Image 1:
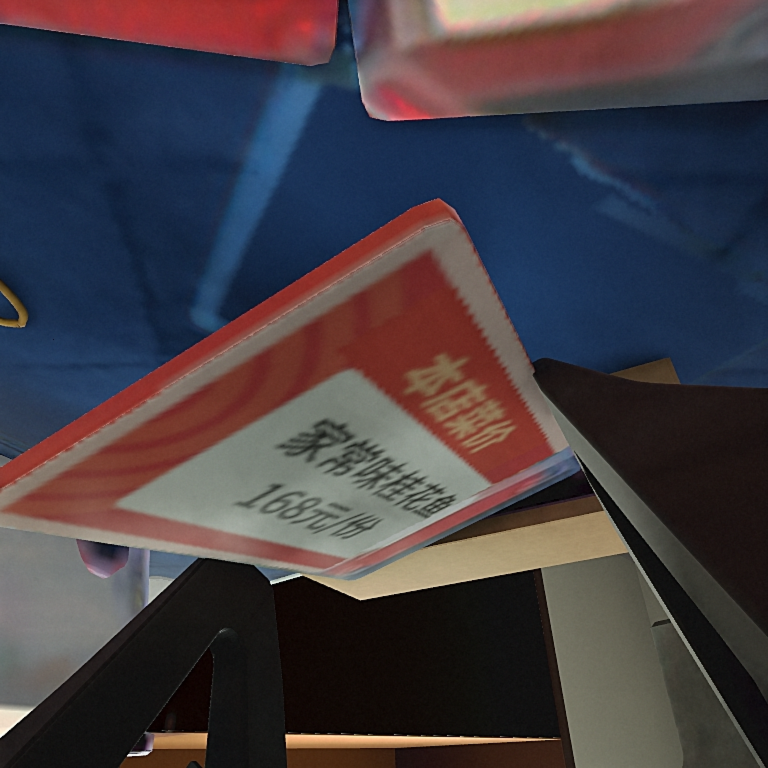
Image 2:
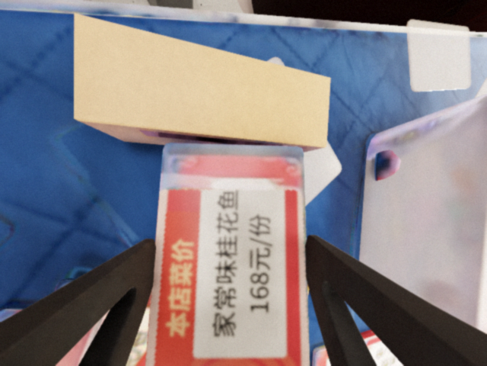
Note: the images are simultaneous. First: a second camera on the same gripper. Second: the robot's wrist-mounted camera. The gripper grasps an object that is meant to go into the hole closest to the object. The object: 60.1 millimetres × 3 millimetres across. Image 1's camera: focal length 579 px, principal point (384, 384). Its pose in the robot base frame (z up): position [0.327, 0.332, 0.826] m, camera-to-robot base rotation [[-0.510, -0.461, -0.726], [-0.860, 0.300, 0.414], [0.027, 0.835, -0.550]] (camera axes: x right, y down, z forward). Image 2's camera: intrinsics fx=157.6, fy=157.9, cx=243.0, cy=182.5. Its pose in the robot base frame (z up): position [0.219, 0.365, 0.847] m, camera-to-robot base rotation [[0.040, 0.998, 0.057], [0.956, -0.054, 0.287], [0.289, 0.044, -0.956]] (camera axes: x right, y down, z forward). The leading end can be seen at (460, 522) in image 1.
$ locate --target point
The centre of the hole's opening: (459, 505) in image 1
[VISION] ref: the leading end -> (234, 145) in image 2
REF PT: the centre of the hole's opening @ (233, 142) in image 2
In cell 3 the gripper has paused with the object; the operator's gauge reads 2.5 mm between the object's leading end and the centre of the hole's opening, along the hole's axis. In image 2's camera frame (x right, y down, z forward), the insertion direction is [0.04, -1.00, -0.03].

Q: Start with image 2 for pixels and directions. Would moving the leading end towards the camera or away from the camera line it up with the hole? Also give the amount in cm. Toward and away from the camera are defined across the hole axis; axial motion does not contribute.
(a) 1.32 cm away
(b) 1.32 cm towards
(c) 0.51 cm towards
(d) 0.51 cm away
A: d
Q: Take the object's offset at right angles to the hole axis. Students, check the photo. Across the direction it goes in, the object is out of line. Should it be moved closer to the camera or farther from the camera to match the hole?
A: Farther
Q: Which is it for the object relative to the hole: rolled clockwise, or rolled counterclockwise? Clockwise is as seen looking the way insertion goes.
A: Counterclockwise
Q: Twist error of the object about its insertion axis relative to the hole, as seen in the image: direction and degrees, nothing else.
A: counterclockwise 14°
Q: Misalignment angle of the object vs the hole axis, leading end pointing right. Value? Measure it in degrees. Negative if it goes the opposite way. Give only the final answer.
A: -1
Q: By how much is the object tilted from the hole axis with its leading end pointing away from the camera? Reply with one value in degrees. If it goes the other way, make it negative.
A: 9
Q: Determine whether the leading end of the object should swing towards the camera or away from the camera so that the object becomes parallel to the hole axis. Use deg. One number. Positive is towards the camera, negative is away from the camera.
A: 9
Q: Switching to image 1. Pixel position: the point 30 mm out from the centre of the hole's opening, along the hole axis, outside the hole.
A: (408, 456)
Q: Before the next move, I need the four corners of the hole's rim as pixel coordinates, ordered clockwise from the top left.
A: (340, 517), (594, 457), (604, 491), (340, 548)
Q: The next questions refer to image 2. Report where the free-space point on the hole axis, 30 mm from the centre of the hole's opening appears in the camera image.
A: (231, 206)
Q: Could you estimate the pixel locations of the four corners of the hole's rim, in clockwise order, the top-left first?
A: (153, 131), (299, 147), (290, 149), (158, 136)
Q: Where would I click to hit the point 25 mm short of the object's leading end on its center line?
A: (232, 203)
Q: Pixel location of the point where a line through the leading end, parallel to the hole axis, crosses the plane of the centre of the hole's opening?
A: (234, 139)
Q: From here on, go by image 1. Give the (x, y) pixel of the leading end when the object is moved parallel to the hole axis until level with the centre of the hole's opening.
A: (464, 525)
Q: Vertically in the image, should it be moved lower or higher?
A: Higher
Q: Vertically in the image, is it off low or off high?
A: Low
